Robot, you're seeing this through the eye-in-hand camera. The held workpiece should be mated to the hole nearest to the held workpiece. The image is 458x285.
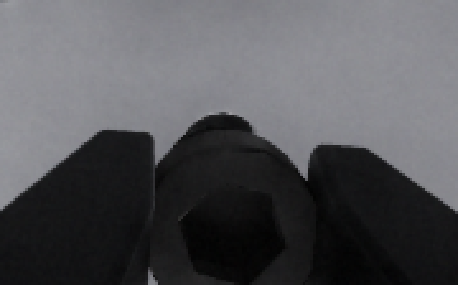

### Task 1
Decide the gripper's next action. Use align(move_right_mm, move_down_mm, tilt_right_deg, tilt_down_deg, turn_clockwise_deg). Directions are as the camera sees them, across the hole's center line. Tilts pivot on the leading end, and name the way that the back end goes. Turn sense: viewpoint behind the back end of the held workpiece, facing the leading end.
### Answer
align(2.3, 1.2, 0, -1, 0)
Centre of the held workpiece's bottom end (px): (210, 170)
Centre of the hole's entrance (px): (222, 156)
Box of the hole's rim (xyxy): [179, 113, 265, 199]
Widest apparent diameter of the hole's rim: 87 px
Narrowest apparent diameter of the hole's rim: 85 px
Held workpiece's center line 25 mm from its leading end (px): (229, 224)
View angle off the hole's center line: 8°
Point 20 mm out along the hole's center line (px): (237, 184)
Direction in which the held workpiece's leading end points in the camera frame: [-0.03, -0.04, 1.00]

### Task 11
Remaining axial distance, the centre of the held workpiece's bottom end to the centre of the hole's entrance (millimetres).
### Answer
Hard to tell when looking along the axis: about 7 to 22 mm. A side view would settle it.
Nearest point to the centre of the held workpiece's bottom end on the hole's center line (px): (236, 183)
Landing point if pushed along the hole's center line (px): (199, 145)
